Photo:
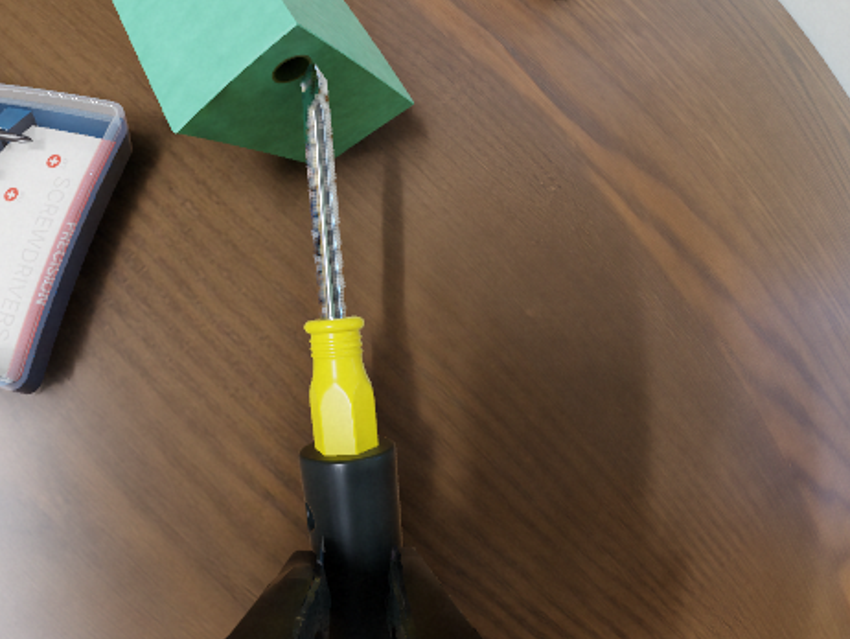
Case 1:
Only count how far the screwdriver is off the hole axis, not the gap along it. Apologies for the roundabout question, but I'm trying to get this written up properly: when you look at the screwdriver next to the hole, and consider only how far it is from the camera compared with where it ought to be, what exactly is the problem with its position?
It's too far from the camera
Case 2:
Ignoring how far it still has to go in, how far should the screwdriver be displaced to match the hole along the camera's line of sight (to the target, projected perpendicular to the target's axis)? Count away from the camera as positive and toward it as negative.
-1.1 mm
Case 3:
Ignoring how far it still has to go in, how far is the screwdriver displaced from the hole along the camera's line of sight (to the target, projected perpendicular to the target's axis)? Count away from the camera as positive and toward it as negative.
+1.1 mm
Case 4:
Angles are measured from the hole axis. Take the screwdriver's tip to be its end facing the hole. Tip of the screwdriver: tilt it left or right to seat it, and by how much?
Left by 23°
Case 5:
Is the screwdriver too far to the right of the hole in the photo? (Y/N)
Y
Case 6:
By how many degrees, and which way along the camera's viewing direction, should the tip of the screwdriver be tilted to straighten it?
6° away from the camera
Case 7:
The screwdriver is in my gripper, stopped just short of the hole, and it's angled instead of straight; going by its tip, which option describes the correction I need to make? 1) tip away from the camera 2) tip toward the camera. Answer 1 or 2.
1
